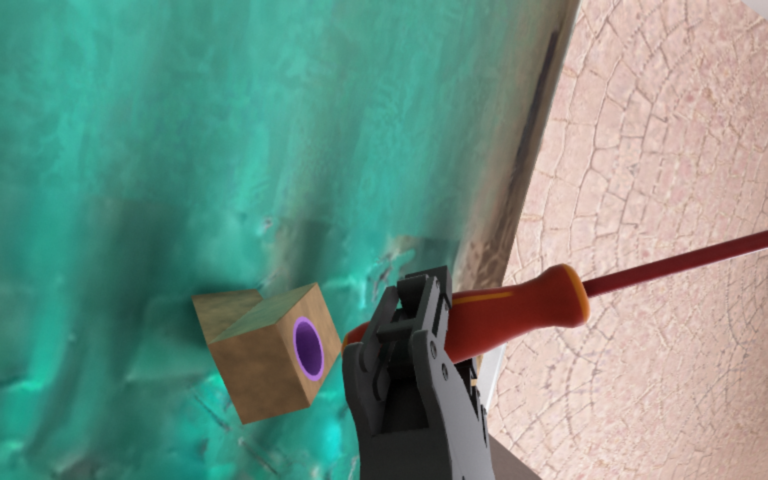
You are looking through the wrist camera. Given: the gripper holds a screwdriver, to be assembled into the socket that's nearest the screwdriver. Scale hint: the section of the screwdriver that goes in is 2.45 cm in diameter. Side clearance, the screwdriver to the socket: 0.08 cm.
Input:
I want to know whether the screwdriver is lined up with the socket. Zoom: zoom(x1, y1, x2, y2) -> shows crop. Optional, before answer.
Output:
zoom(220, 70, 630, 480)
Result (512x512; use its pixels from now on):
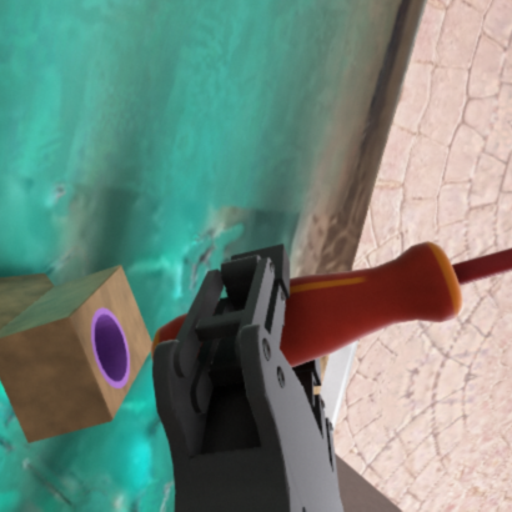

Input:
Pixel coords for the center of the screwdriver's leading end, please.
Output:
(156, 359)

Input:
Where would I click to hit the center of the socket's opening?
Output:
(111, 347)

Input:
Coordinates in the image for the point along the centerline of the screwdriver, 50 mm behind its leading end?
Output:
(296, 319)

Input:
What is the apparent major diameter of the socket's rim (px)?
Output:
69 px

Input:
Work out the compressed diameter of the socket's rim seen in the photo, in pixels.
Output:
29 px

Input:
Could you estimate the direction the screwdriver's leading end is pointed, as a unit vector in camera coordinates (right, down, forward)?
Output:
[-0.93, 0.31, 0.18]

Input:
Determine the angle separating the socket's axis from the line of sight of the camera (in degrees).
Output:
65°

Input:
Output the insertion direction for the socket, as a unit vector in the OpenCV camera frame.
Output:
[-0.93, 0.31, 0.20]

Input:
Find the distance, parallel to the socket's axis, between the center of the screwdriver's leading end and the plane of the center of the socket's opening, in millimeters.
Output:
23 mm

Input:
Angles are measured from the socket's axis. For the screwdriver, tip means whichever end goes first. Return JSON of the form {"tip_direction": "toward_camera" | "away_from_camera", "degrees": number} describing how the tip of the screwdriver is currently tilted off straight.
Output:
{"tip_direction": "toward_camera", "degrees": 2}

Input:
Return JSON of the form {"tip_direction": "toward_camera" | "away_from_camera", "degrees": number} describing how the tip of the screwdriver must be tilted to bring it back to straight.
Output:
{"tip_direction": "away_from_camera", "degrees": 2}

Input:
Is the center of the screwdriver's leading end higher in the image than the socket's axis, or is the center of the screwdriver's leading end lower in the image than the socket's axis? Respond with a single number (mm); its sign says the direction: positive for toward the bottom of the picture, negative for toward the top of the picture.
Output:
9

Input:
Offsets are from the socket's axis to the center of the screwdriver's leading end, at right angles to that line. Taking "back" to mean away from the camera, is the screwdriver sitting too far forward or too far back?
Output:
too far forward

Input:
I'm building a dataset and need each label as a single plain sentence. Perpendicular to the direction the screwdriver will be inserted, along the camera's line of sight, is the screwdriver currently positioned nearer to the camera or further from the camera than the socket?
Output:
It is positioned nearer to the camera.

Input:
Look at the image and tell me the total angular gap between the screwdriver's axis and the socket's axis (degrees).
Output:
2°
